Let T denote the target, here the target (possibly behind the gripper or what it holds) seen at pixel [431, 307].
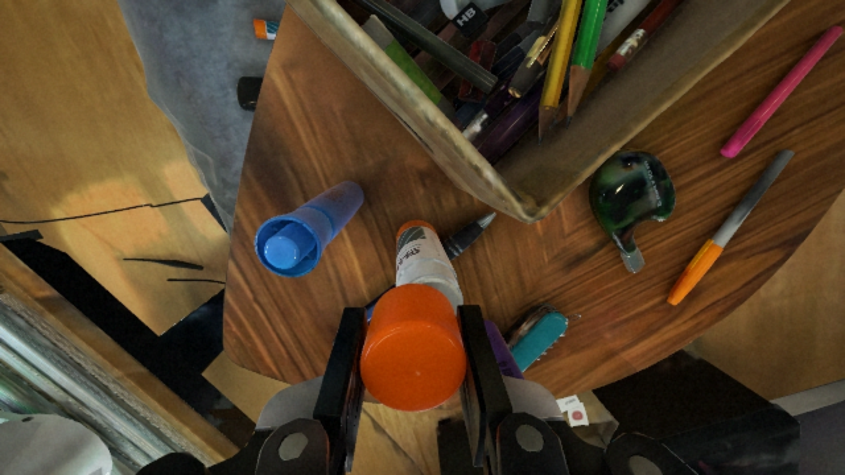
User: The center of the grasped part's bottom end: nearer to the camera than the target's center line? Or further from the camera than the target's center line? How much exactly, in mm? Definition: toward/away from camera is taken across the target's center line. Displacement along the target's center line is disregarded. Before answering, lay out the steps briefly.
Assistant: Leading end at (413, 321), target at (431, 307)
Gap along the axis ≈ 11.7 mm
Pushed straight on, it lands at (411, 304)
Its miss has a component of 6.4 px nearer to the camera
Scale that way ≈ 2.45 px/mm
Offset = 6.4 / 2.45 = 2.6 mm
Answer: Nearer, 2.6 mm
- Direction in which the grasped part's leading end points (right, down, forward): [-0.05, -0.23, 0.97]
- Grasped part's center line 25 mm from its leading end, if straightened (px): (419, 372)
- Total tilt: 2 deg
